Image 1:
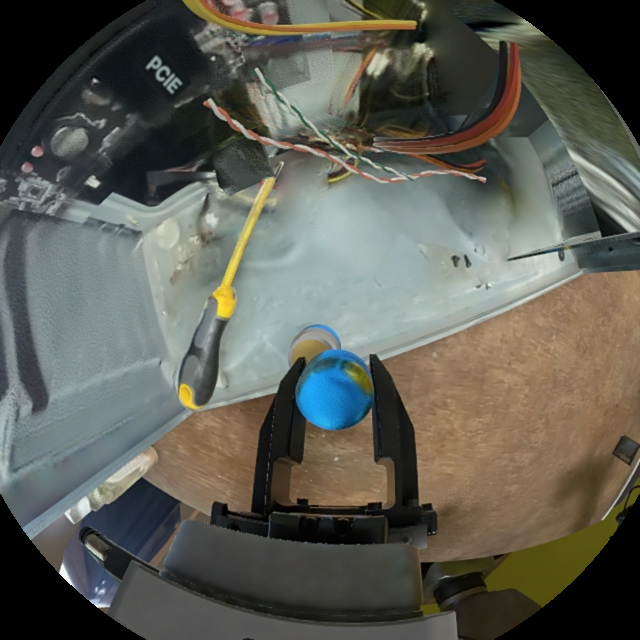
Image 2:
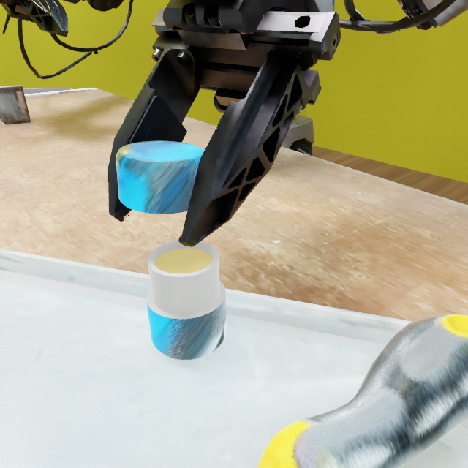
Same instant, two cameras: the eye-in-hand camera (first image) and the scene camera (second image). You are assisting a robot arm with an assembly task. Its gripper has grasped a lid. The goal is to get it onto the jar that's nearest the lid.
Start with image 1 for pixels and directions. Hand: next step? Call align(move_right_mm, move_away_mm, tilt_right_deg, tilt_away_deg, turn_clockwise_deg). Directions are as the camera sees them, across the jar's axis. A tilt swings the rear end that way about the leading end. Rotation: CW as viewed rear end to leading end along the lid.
align(-15.5, -2.1, 1, -4, 0)
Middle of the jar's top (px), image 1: (311, 359)
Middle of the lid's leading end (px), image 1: (336, 381)
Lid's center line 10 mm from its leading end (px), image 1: (335, 390)
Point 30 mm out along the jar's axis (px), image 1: (303, 376)
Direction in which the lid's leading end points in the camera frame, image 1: [0.12, -0.15, 0.98]
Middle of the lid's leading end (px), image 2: (163, 197)
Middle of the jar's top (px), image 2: (183, 257)
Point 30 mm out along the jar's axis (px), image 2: (177, 182)
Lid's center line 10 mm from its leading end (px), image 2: (162, 173)
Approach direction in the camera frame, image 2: [0.01, 0.88, 0.47]
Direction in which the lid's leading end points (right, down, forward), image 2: [-0.05, 0.90, 0.44]
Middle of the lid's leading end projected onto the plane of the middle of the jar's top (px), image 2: (167, 240)
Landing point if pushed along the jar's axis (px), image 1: (337, 370)

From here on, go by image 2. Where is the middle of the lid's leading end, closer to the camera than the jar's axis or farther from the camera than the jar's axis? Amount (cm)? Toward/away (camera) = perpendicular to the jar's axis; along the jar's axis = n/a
1.5 cm farther

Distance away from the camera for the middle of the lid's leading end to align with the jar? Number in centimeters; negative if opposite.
-1.5
